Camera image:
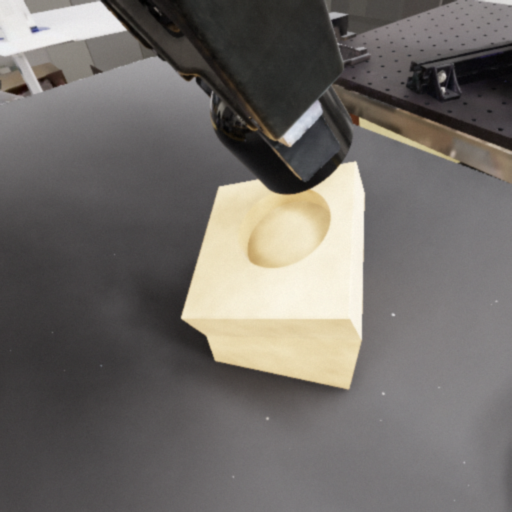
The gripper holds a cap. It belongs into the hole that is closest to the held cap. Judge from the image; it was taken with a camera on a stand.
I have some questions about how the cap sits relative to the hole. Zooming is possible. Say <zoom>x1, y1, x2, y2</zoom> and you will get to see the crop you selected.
<zoom>220, 70, 470, 320</zoom>
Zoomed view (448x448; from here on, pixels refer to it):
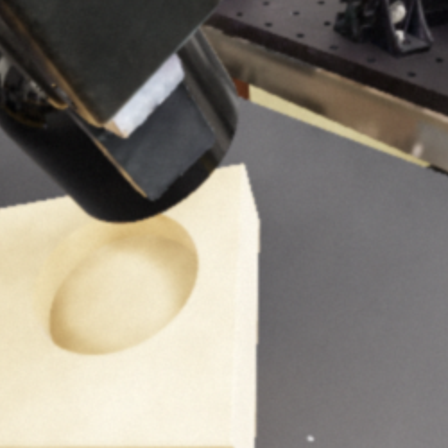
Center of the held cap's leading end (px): (147, 140)
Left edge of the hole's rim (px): (34, 317)
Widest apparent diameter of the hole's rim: 177 px
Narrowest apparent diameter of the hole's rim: 130 px
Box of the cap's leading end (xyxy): [69, 60, 239, 223]

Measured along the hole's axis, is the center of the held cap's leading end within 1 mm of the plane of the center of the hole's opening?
No
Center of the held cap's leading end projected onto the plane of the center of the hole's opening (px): (177, 212)

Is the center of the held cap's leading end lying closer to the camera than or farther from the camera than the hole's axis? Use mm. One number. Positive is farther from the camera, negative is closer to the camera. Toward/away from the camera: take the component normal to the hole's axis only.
12

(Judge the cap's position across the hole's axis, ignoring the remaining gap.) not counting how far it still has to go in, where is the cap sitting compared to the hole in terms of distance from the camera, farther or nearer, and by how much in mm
farther, 12 mm

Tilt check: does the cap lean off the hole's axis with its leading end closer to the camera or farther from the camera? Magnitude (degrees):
4° farther

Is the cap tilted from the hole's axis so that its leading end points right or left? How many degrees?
12° right
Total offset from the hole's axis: 30 mm
